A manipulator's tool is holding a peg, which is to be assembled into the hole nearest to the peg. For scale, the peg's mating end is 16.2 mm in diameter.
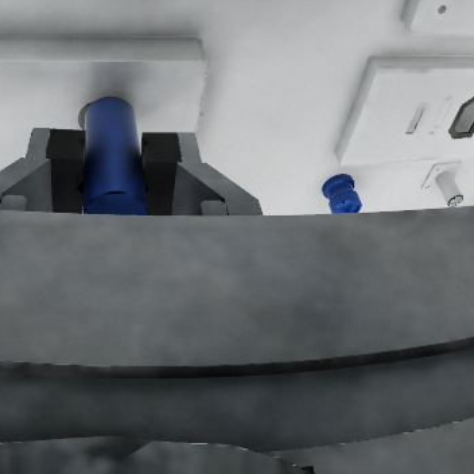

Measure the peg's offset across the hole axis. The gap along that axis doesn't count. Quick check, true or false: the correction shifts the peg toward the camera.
False
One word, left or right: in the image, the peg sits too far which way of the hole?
right
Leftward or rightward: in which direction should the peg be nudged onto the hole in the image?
Leftward
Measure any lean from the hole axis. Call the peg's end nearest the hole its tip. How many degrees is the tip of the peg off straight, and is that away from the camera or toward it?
13°, away from the camera
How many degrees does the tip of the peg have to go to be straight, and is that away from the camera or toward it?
13°, toward the camera
